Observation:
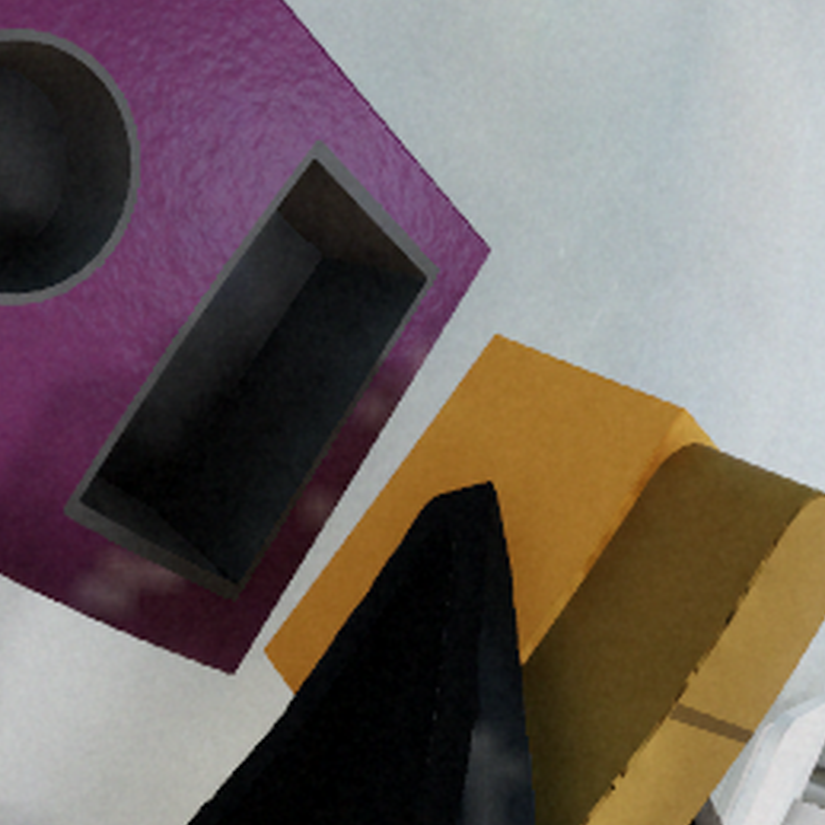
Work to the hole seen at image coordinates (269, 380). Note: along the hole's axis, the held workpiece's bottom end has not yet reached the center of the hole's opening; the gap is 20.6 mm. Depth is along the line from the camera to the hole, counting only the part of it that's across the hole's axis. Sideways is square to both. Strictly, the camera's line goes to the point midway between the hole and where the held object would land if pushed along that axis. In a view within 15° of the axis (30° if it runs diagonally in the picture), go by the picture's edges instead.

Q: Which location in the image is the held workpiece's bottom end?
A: [438, 533]
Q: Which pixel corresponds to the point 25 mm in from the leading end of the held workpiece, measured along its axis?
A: [539, 608]
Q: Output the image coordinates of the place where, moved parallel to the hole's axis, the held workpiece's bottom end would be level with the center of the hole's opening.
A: [361, 492]
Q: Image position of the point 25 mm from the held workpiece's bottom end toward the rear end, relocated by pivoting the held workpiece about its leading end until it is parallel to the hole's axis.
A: [558, 591]
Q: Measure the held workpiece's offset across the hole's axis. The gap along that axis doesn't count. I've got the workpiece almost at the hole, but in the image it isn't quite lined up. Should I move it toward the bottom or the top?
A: top
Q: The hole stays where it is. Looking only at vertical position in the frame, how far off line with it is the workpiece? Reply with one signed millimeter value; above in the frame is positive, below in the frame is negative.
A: -9.6 mm
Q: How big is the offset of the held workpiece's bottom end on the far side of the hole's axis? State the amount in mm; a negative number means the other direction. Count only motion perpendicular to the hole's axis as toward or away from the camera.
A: +28.8
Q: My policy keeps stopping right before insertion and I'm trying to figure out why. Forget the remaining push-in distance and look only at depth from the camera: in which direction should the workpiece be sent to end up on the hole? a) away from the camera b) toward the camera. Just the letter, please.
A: b
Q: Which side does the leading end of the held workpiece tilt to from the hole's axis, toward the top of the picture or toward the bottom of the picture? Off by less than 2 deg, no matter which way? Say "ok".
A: up
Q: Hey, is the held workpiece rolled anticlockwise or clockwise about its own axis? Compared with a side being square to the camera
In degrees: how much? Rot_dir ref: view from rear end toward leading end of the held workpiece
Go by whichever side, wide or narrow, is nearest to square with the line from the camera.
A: anticlockwise, 4 deg
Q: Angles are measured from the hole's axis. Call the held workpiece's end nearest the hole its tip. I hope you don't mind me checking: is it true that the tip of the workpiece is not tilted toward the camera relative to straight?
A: Yes
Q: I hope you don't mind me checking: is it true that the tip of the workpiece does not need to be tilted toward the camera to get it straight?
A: No
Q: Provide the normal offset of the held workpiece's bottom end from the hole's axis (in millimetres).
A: 30.4 mm
